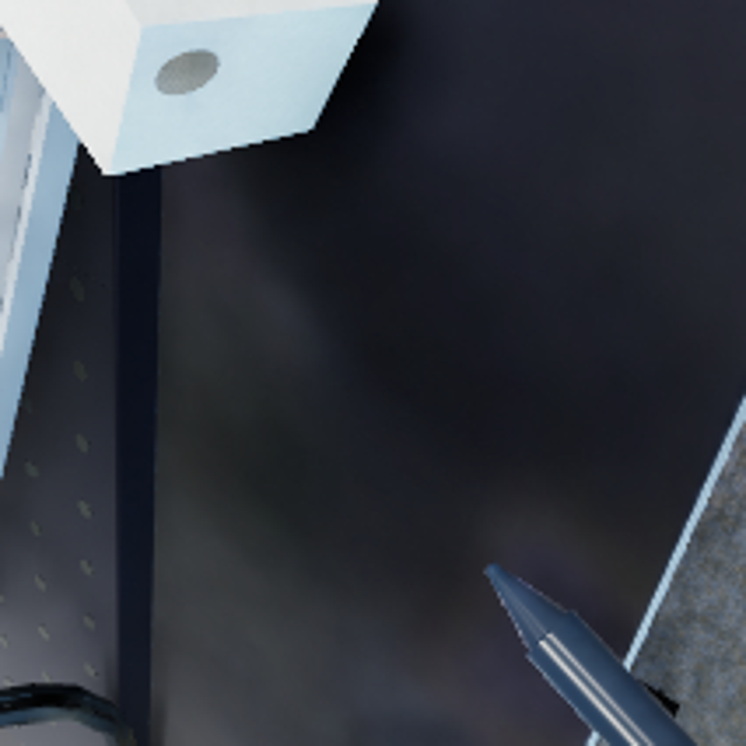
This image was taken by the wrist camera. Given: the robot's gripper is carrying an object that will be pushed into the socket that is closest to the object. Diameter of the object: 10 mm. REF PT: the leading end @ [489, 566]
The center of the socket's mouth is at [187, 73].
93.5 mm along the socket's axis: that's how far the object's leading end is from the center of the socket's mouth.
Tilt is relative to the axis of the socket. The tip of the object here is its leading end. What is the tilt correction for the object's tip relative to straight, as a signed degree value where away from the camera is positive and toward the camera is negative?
-18°
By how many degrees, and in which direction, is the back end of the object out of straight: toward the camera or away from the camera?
18°, toward the camera
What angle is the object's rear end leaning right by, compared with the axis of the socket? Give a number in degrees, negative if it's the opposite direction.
+8
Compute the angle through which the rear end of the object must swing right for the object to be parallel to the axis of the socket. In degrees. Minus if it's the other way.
-8
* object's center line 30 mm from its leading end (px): [620, 709]
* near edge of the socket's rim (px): [176, 55]
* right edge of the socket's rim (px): [218, 57]
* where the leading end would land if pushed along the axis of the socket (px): [155, 79]
